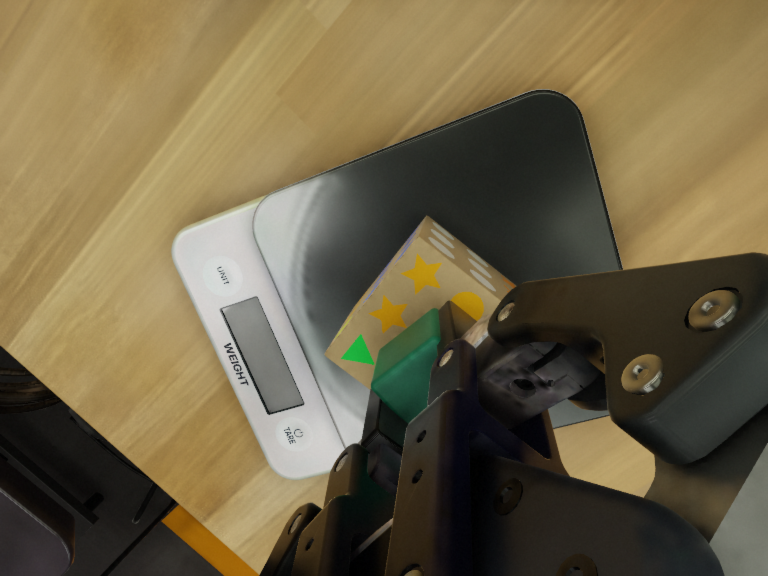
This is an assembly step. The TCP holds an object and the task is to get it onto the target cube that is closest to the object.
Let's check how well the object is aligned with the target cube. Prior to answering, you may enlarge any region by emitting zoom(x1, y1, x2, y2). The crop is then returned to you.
zoom(260, 120, 630, 490)
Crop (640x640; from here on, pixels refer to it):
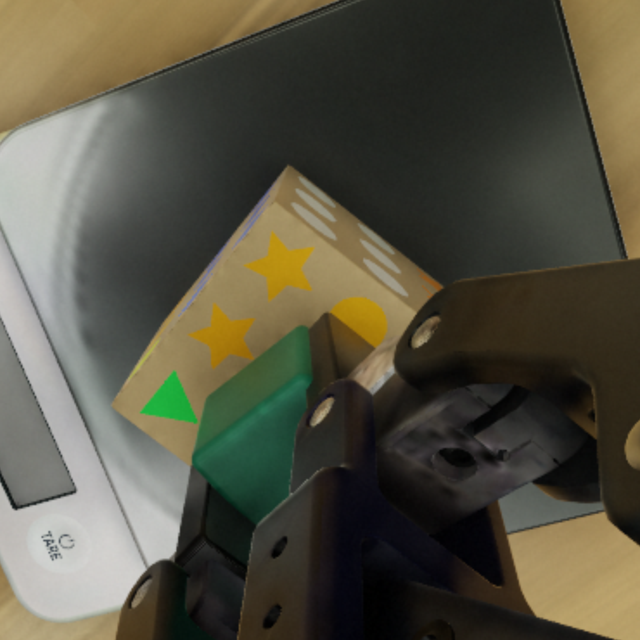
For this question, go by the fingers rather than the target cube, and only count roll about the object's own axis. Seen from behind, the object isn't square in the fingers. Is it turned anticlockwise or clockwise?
clockwise
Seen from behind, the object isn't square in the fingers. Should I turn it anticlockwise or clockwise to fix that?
anticlockwise
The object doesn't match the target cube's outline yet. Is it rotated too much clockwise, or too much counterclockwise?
It's rotated too much clockwise.
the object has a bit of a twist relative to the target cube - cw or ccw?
cw
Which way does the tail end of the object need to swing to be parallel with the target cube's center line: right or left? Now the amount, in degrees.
2.6° left
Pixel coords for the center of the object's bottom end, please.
[294, 406]
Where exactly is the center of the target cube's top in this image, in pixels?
[297, 392]
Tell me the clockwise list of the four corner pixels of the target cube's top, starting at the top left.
[274, 199], [500, 377], [317, 564], [108, 406]
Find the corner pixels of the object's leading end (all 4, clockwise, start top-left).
[201, 397], [303, 318], [389, 414], [287, 488]
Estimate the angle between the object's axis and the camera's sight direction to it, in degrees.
25.8
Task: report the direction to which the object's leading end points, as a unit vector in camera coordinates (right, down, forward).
[0.09, -0.31, 0.95]
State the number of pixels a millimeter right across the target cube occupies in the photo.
5.0
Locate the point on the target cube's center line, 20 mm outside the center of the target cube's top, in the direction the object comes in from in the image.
[292, 436]
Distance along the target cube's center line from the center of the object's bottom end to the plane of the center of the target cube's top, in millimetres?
7 mm
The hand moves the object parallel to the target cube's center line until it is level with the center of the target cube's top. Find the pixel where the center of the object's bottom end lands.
[296, 392]
